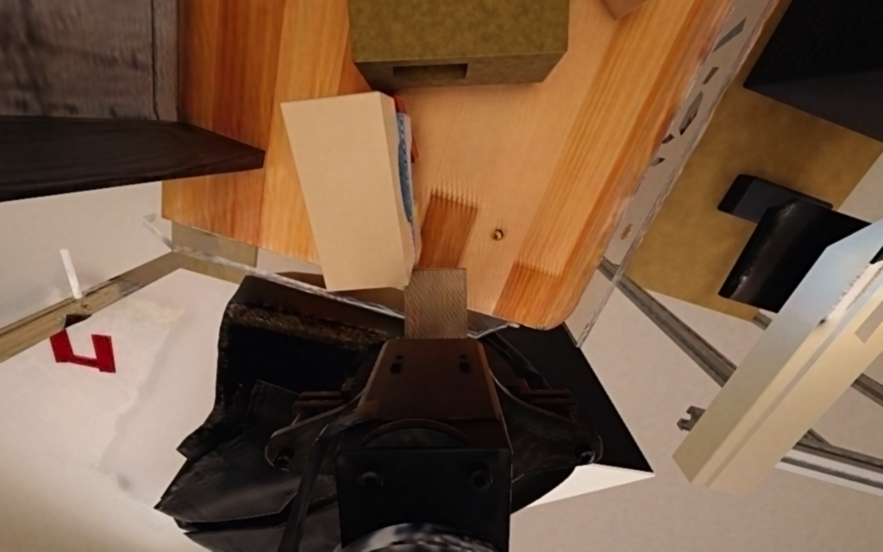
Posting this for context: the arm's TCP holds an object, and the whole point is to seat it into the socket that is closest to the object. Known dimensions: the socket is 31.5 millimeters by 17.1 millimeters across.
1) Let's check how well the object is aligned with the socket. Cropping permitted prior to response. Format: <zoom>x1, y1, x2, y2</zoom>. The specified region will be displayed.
<zoom>210, 0, 620, 410</zoom>
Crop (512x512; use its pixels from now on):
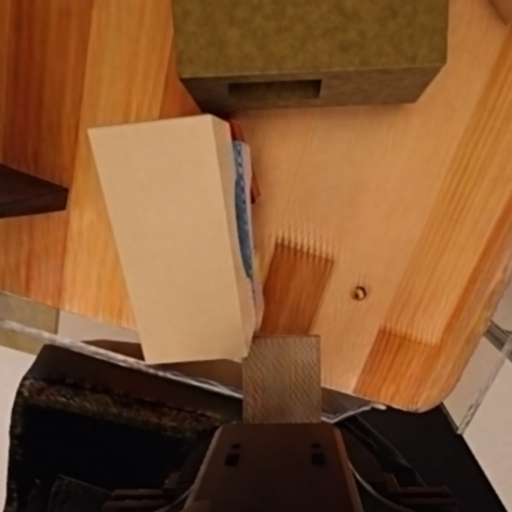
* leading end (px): [281, 335]
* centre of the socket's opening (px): [272, 91]
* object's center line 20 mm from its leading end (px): [282, 387]
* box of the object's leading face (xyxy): [241, 334, 320, 336]
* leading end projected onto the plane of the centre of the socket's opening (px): [272, 98]
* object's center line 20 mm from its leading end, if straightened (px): [283, 385]

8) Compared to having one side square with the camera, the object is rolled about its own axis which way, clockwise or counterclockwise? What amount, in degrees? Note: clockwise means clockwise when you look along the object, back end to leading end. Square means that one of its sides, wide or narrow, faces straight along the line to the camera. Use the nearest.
1° counterclockwise

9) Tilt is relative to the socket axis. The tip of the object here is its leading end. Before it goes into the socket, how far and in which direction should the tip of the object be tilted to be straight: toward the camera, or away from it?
9° toward the camera

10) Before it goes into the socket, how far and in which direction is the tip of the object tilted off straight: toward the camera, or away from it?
9° away from the camera

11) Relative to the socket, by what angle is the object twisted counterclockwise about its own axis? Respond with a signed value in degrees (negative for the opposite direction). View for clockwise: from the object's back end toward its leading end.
-2

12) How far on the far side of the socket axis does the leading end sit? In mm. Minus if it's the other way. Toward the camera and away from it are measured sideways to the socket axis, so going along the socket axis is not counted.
6.6

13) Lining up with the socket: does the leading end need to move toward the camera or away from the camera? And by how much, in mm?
6.6 mm toward
